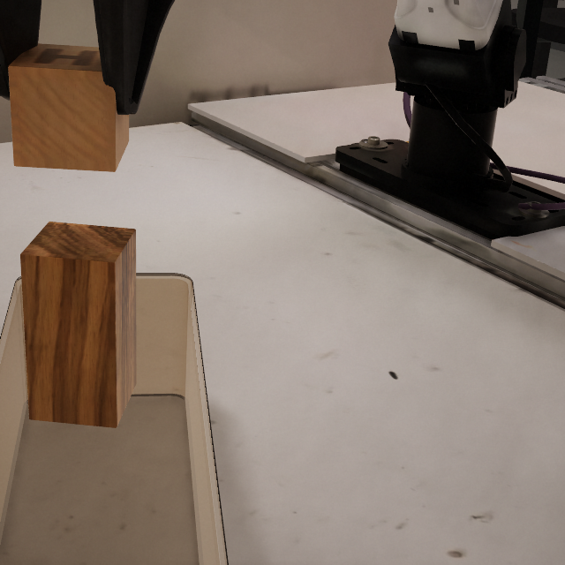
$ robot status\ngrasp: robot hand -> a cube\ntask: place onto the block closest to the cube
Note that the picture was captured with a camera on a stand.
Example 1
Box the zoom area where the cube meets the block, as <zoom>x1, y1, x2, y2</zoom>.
<zoom>0, 0, 320, 320</zoom>
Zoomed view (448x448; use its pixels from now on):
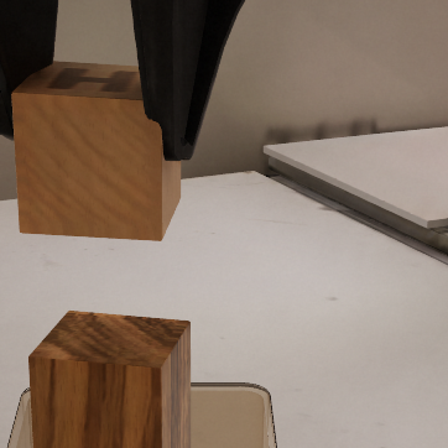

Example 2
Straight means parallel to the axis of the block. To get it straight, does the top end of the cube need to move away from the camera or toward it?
Away

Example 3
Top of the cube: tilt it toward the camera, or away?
Away

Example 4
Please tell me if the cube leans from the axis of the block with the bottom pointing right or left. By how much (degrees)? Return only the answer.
0°

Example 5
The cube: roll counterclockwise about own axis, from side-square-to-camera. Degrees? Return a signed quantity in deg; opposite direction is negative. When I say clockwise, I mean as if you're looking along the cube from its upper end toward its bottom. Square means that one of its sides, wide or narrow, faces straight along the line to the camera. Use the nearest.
-11

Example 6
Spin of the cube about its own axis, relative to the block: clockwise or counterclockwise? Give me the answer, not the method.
Counterclockwise

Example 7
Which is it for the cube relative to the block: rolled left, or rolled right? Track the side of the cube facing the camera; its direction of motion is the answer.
Right

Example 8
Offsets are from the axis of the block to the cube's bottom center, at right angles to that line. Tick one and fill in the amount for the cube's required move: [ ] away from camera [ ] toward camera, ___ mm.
Toward camera, 1.1 mm

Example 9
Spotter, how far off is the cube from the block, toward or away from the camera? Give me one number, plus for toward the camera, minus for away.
-1.1 mm

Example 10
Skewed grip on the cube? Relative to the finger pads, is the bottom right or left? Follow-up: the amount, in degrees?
0°

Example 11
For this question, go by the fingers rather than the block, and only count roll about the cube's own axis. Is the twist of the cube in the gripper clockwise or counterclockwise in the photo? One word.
counterclockwise

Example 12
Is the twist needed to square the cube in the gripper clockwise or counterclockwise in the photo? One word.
clockwise
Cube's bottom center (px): (103, 215)
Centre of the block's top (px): (112, 337)
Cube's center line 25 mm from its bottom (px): (100, 101)
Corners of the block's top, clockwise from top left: (67, 308), (191, 319), (161, 368), (26, 356)
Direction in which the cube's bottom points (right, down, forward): [-0.06, 0.90, 0.43]
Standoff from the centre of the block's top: 2.79 cm
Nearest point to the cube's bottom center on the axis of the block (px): (109, 217)
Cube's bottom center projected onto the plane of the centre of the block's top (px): (107, 335)
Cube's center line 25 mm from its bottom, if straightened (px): (100, 100)
